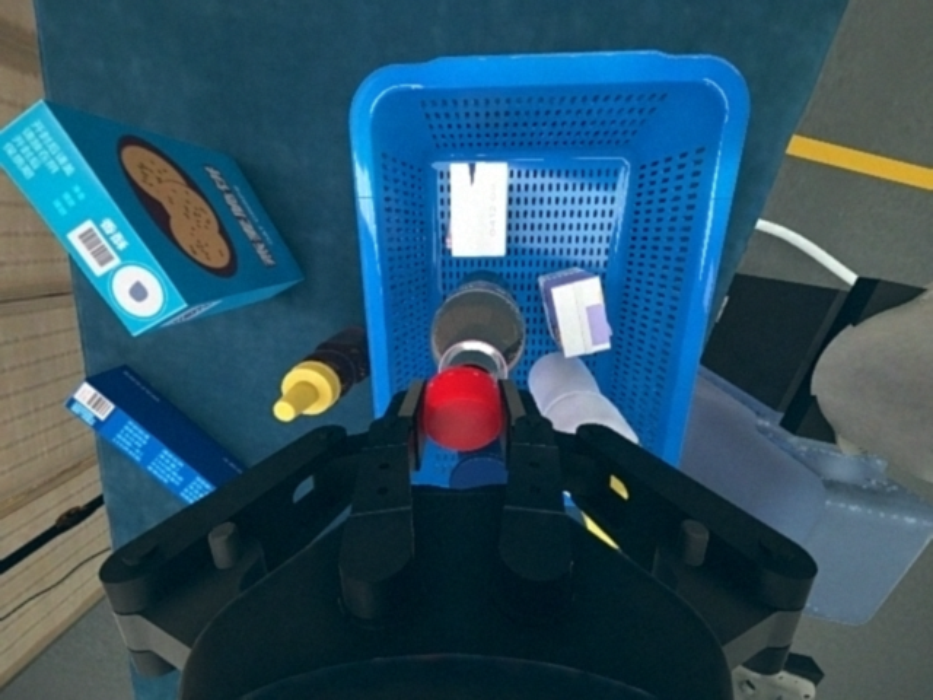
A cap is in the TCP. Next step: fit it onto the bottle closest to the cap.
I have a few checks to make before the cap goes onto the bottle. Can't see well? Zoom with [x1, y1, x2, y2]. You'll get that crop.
[400, 330, 550, 480]
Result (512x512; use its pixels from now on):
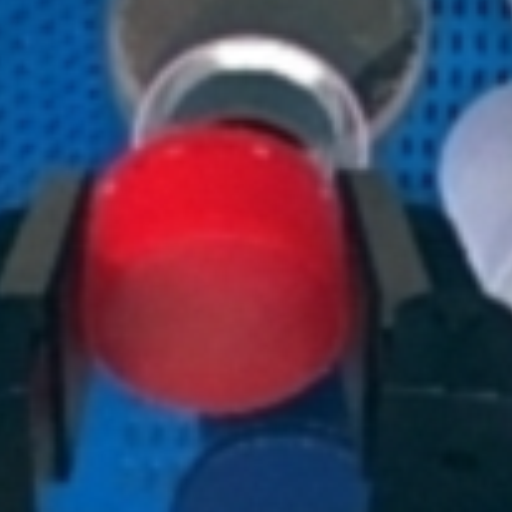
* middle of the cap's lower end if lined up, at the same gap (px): [239, 227]
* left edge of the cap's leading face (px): [89, 217]
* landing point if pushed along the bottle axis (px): [221, 198]

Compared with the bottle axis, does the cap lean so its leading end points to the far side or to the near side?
near side

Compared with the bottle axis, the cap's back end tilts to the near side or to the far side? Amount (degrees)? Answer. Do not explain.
far side, 14 degrees
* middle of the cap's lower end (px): [215, 228]
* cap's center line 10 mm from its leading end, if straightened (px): [208, 265]
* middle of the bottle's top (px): [243, 197]
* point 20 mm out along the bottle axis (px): [233, 268]
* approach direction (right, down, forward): [0.07, -0.30, 0.95]

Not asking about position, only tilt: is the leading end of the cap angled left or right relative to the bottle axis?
left
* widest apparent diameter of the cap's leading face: 252 px
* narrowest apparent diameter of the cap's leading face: 194 px

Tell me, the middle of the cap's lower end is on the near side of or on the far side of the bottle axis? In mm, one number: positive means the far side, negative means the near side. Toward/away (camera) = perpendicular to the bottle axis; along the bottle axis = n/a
0.6
